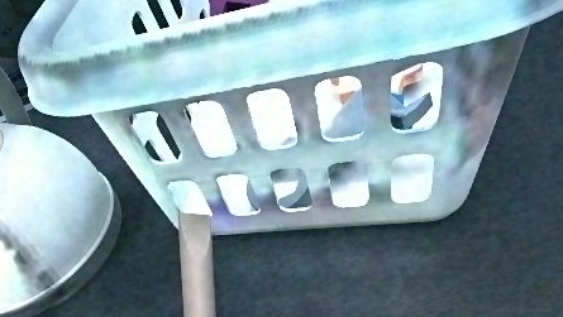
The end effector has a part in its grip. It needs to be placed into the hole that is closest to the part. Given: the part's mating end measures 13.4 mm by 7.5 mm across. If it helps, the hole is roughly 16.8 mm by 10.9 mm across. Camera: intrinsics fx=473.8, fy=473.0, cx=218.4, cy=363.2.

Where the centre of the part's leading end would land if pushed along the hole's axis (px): (238, 13)
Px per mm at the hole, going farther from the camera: 2.0

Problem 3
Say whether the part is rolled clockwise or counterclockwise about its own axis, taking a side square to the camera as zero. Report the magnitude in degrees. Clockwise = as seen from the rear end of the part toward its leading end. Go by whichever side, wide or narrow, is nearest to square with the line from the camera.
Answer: Clockwise, 12°
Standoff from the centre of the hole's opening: 158 mm
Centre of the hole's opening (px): (237, 13)

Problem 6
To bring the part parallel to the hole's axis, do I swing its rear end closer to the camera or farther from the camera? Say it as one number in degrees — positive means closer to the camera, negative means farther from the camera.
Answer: 5
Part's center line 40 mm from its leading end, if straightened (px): (177, 293)
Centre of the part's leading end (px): (194, 215)

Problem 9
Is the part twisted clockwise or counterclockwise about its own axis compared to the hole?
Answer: Clockwise

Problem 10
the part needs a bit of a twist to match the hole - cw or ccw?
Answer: ccw

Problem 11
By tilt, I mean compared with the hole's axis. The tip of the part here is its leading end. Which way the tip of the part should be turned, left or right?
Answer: It should be turned to the right.
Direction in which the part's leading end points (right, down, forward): [-0.07, -0.93, 0.36]
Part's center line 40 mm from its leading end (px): (199, 301)
